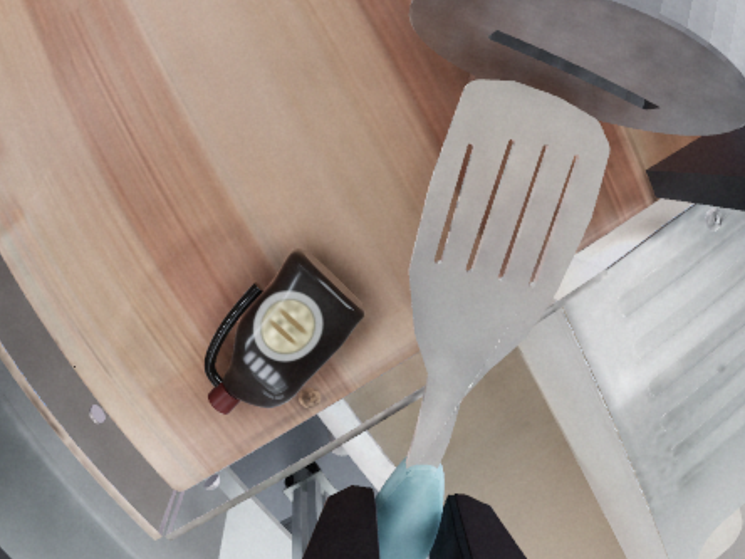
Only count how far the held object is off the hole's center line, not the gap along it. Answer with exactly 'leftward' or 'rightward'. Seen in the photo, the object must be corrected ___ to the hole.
rightward
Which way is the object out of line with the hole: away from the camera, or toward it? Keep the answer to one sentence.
It is out of line away from the camera.
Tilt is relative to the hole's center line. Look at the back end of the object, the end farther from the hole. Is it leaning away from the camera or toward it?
Away
